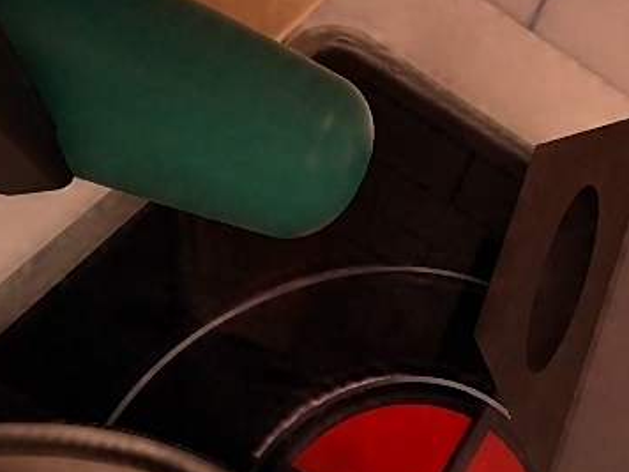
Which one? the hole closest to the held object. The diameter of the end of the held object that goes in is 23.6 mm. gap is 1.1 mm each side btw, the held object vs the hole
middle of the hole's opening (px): [560, 276]
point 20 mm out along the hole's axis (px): [412, 231]
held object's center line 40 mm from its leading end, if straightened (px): [37, 73]
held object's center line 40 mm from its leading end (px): [31, 46]
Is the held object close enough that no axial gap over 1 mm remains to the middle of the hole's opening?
no
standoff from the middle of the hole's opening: 28.3 mm
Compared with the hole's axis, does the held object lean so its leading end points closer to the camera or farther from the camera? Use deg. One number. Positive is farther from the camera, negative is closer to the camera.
7
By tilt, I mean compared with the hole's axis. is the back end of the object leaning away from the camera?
no
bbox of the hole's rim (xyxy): [526, 184, 598, 373]
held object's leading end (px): [363, 177]
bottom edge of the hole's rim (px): [530, 371]
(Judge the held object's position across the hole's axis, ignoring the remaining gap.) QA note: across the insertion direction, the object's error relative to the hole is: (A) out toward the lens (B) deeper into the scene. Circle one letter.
B
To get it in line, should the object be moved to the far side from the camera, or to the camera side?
To the camera side, 8.4 mm.
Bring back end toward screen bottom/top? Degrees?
Toward screen bottom, 4°
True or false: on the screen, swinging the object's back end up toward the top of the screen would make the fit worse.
True
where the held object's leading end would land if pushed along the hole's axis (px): [558, 240]
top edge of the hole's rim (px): [589, 184]
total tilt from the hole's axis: 8°
